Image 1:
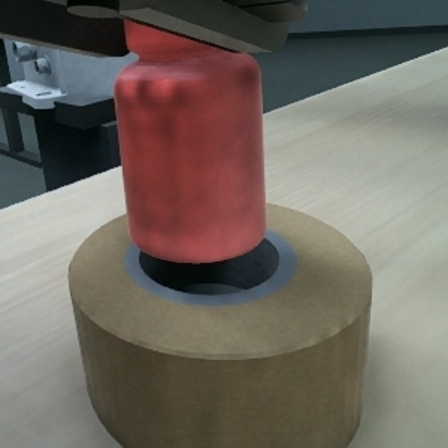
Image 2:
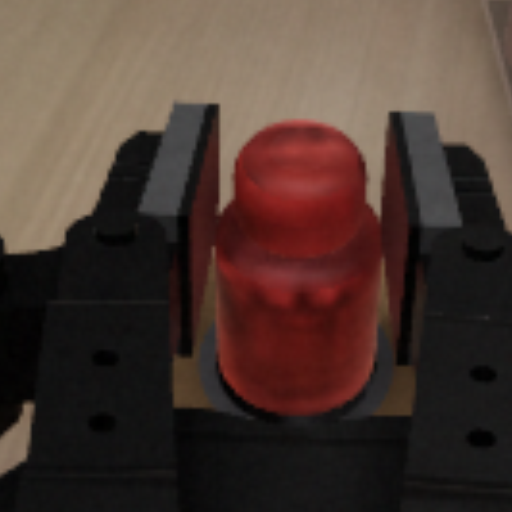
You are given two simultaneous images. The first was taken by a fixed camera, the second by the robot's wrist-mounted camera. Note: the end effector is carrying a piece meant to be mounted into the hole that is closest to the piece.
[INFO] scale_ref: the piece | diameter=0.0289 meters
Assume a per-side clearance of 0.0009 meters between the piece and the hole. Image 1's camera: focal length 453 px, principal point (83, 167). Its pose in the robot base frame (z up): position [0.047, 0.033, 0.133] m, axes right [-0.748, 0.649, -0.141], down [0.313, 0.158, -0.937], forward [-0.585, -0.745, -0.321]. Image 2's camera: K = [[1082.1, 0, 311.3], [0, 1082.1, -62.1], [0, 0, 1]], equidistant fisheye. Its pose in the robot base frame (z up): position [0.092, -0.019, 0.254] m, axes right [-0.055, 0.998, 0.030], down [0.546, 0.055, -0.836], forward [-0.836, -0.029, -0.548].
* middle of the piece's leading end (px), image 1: (195, 229)
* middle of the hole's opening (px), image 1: (206, 254)
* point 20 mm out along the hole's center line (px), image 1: (201, 172)
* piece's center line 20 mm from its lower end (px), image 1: (188, 142)
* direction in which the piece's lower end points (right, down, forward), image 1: [0.14, 0.94, 0.31]
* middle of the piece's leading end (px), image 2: (296, 353)
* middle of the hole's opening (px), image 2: (296, 361)
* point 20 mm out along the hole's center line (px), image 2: (298, 299)
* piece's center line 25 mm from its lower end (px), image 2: (298, 269)
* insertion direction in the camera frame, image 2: [-0.03, 0.84, 0.55]
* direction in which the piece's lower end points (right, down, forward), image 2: [-0.02, 0.84, 0.54]
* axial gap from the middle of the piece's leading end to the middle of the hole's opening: 8 mm
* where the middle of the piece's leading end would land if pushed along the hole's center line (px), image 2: (295, 376)
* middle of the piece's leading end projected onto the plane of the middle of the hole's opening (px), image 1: (197, 261)
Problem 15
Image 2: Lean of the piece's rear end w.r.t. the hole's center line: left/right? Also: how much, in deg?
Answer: 0°
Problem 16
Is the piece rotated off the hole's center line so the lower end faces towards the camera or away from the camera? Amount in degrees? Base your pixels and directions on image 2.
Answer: 0°
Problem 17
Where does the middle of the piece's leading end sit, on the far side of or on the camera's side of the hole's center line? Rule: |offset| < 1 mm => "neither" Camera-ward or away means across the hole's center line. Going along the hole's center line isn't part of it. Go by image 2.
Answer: camera's side
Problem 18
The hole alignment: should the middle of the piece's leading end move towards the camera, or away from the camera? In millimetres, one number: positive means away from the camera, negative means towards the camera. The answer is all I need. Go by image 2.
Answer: 4
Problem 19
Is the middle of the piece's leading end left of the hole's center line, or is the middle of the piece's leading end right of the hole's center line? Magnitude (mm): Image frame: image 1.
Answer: 2 mm left
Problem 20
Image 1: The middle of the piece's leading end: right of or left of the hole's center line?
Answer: left
